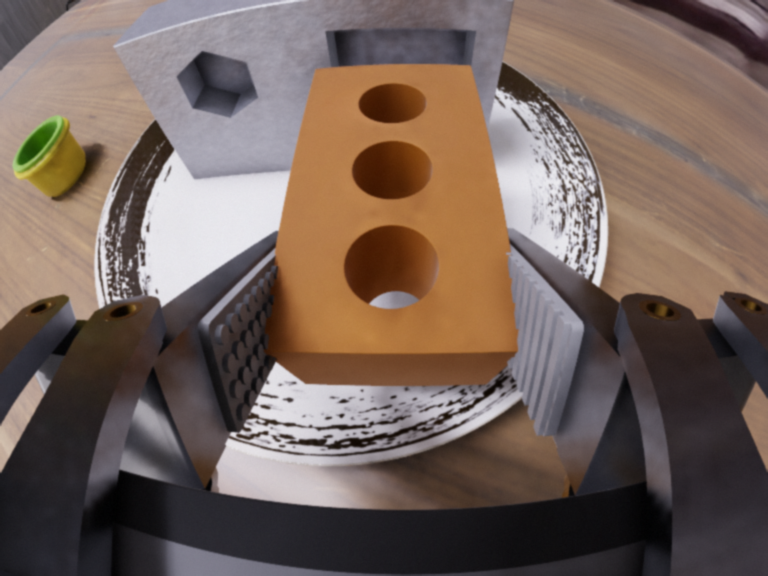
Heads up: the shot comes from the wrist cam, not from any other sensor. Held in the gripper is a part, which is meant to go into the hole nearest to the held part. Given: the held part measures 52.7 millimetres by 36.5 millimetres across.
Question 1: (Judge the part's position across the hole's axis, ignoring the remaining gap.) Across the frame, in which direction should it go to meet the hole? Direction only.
right
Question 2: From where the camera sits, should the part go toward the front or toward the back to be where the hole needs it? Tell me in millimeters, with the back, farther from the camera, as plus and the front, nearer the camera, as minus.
-6 mm
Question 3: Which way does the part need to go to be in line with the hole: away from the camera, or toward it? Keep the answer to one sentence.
It needs to go toward the camera.
